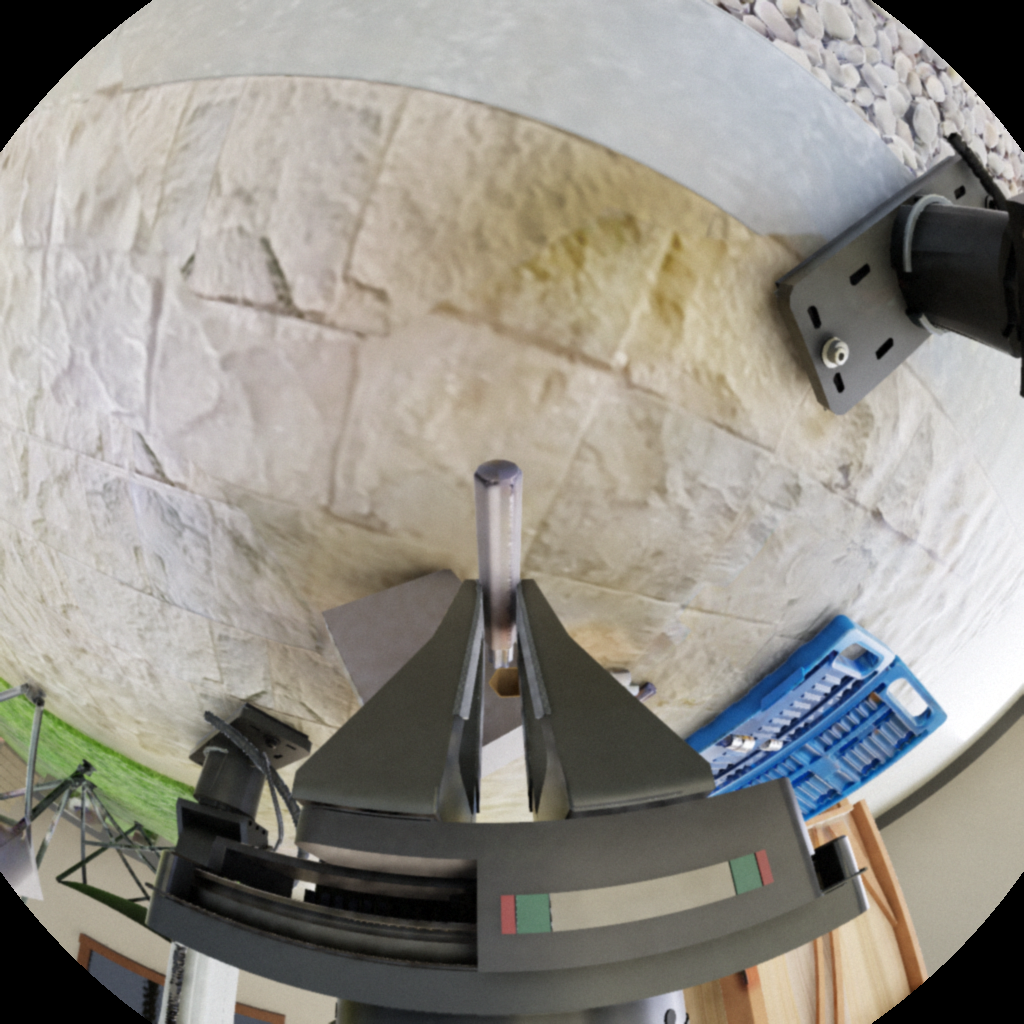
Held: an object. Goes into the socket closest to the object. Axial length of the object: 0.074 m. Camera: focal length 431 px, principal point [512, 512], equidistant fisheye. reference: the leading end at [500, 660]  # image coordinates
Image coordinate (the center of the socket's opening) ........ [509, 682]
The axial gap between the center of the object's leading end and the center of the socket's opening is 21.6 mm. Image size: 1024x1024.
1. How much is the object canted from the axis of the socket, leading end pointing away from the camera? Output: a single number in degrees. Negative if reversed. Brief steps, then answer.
If it were straight, the object would be seen about 38° from end-on
It's seen about 33° from end-on
Its back end leans 38 - 33 = 5° toward the camera, so its leading end points away from the camera
Final answer: 5
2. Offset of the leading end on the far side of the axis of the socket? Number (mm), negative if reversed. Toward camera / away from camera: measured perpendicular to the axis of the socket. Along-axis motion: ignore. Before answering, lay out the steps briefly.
Leading end at [500, 660], socket at [509, 682]
Gap along the axis ≈ 21.6 mm
Pushed straight in, it lands at [498, 695]
Its miss has a component of 14.1 px toward the camera
Scale that way ≈ 2.12 px/mm
Offset = 14.1 / 2.12 = 6.7 mm
Final answer: -6.7
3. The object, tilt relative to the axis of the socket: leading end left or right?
Right
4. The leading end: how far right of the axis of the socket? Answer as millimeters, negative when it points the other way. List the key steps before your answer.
Leading end at [500, 660], socket at [509, 682]
Gap along the axis ≈ 21.6 mm
Pushed straight in, it lands at [498, 695]
Its miss has a component of 10.3 px left
Scale that way ≈ 2.65 px/mm
Offset = 10.3 / 2.65 = 3.9 mm
Final answer: -3.9
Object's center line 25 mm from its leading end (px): [499, 614]
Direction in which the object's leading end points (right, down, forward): [-0.01, 0.80, 0.60]
